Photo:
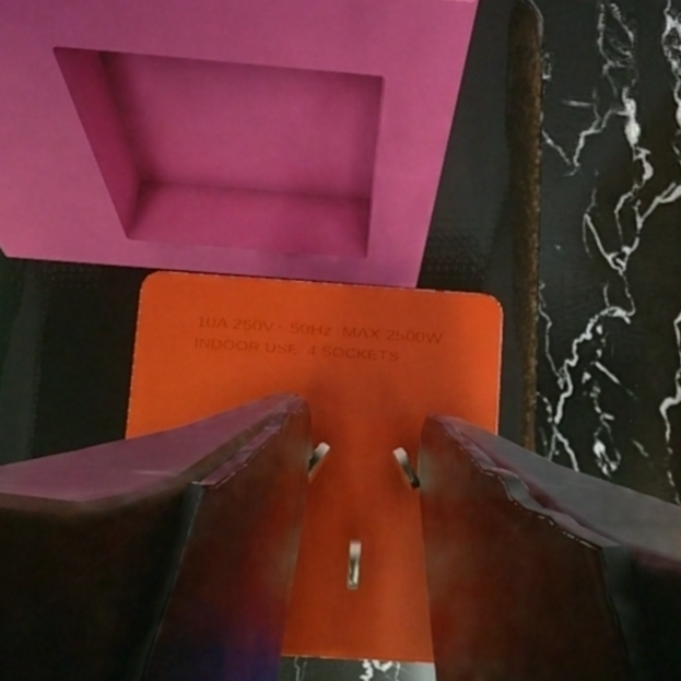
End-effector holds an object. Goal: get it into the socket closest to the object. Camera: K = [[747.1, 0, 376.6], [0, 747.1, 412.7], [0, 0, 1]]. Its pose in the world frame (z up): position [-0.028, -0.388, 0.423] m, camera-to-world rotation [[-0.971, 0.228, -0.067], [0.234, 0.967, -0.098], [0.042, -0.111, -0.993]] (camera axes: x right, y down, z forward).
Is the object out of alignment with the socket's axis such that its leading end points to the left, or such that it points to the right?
left

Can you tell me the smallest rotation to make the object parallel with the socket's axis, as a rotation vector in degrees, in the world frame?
[16, -5, 0]

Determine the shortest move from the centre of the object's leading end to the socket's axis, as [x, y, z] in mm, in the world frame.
[21.8, -6.9, 0.8]

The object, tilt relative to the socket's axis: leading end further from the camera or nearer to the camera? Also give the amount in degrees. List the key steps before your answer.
If it were straight, the object would be seen about 60° from end-on
It's seen about 77° from end-on
Its back end leans 77 - 60 = 17° further from the camera, so its leading end points nearer to the camera
=> 17° nearer

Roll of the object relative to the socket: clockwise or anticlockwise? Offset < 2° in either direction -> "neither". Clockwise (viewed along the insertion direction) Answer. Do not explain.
neither

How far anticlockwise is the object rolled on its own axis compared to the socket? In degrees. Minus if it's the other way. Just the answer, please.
+1

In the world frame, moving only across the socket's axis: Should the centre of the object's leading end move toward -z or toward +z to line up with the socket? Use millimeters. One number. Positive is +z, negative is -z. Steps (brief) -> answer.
Move to the right ≈ -22.8 mm, along [-0.94, 0.32, -0.12]
Move further from the camera ≈ 2.1 mm, along [0.20, 0.23, -0.95]
z: -22.8 × -0.12 + 2.1 × -0.95 = 0.7 mm
=> +0.7

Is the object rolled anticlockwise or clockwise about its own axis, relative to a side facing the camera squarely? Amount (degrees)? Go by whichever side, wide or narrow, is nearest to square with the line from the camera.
3° anticlockwise

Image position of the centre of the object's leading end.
(329, 320)

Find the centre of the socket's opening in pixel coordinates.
(236, 170)

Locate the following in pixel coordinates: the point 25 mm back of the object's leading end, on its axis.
(320, 443)

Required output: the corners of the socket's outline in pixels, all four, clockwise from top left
(50, 45), (386, 76), (367, 258), (127, 239)

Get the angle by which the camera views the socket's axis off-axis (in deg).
50

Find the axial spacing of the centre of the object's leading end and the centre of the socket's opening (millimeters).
35.7

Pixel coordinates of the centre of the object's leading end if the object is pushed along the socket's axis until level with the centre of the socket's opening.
(340, 180)

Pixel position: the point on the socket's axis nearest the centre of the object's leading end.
(215, 311)

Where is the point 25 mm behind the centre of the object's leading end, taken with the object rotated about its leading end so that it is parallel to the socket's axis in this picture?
(320, 435)
